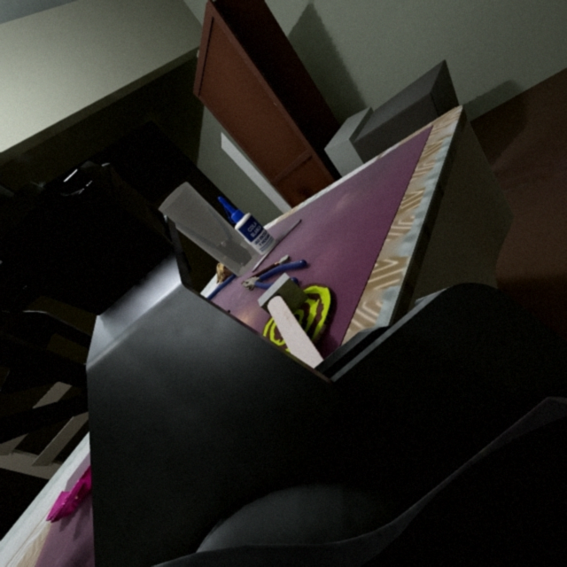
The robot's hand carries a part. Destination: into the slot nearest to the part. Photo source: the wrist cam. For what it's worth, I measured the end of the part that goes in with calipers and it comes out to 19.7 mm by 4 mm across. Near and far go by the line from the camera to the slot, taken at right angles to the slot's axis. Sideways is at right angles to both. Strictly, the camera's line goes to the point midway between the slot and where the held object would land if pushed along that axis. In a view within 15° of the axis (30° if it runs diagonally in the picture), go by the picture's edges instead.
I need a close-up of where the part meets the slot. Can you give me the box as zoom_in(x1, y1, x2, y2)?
zoom_in(250, 250, 350, 350)
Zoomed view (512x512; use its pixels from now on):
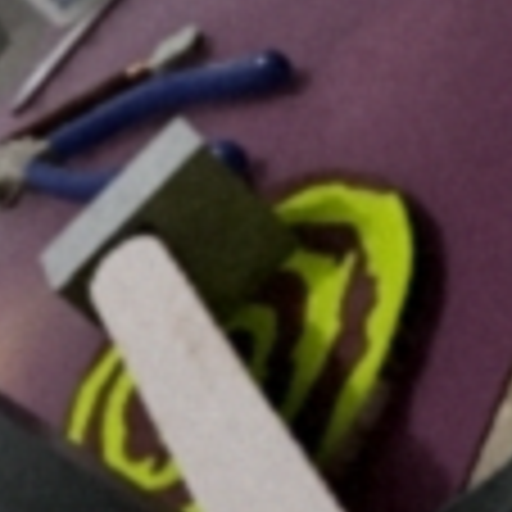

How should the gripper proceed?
Tilt the part's back end 7 degrees to the near side, pivoting on its leading end. Turn it 5 degrees counterclockwise, as seen from its back end. Move the part 2.3 mm to the far side. Then guide it straight in.
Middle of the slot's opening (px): (121, 258)
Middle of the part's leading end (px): (118, 255)
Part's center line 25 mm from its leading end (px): (151, 311)
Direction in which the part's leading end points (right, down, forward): [-0.32, -0.41, 0.86]
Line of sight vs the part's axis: 33 degrees
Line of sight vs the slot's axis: 26 degrees
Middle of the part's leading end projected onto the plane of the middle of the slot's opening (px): (116, 251)
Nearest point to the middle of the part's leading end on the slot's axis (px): (124, 262)
